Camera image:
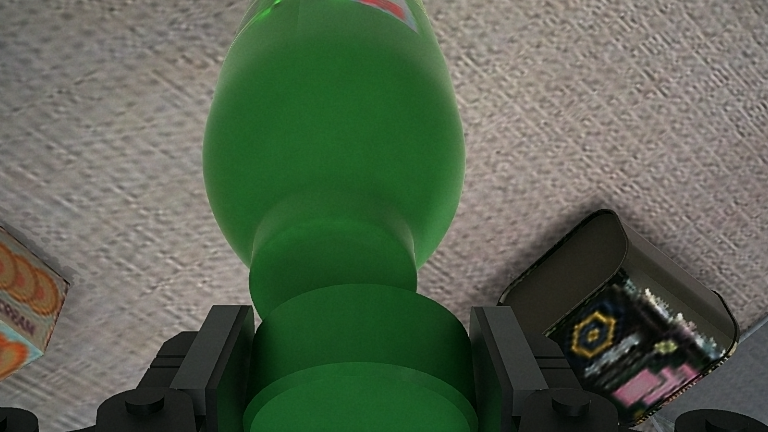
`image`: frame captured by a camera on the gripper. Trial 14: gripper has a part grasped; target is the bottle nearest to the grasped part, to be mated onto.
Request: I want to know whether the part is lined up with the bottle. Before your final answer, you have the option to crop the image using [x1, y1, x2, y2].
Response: [180, 82, 530, 432]
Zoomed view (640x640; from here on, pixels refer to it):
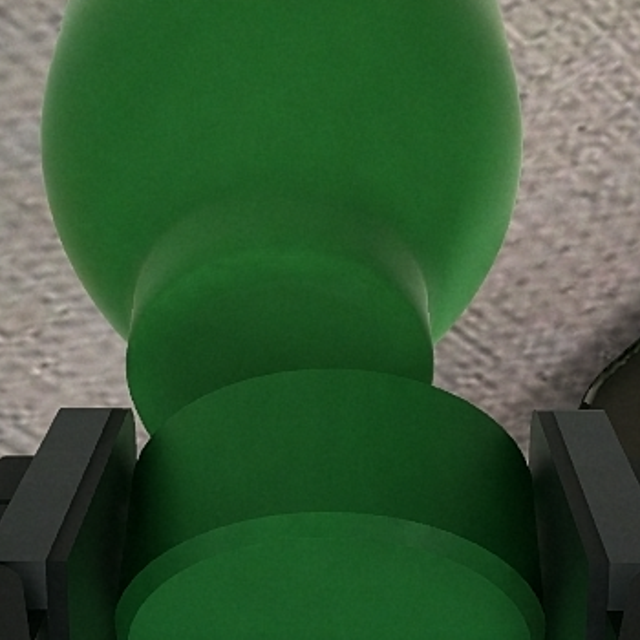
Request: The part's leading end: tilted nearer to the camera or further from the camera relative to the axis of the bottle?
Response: Nearer
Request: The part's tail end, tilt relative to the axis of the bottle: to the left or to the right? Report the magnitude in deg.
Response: Left, 2 degrees
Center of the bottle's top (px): (280, 385)
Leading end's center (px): (332, 501)
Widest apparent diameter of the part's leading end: 401 px
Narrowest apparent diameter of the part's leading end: 244 px
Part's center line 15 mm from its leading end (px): (330, 632)
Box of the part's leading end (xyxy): [131, 368, 532, 613]
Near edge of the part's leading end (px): (333, 368)
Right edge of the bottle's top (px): (432, 384)
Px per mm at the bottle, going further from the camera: 7.2
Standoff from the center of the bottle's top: 18.5 mm
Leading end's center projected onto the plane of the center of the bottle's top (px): (329, 386)
